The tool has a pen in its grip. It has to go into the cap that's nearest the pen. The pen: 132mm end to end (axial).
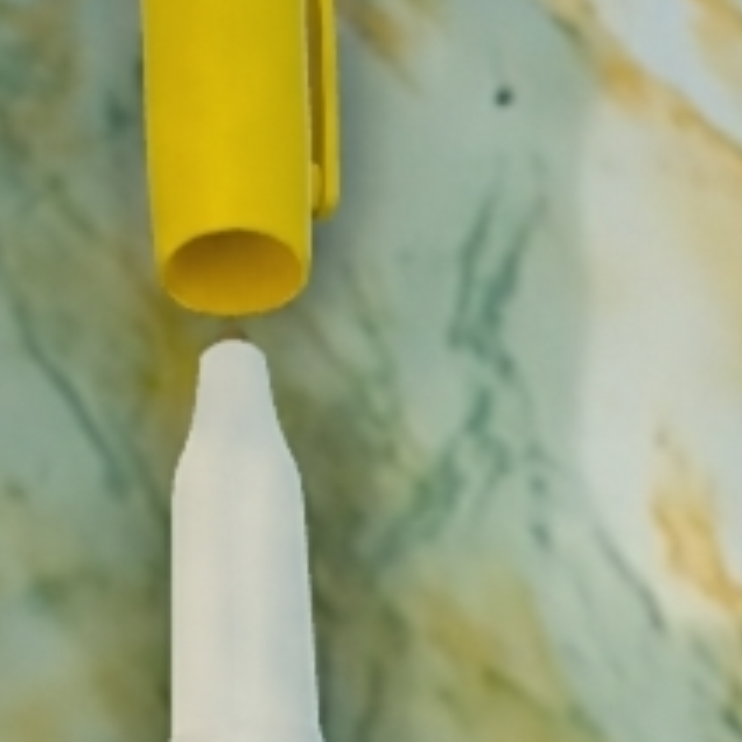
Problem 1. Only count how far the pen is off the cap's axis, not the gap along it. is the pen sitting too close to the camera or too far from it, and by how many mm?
too close to the camera, 6.1 mm
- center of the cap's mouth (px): [233, 273]
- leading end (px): [231, 326]
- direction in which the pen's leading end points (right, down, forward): [-0.04, -0.92, 0.38]
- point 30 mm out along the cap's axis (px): [248, 666]
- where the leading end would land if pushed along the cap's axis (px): [227, 217]
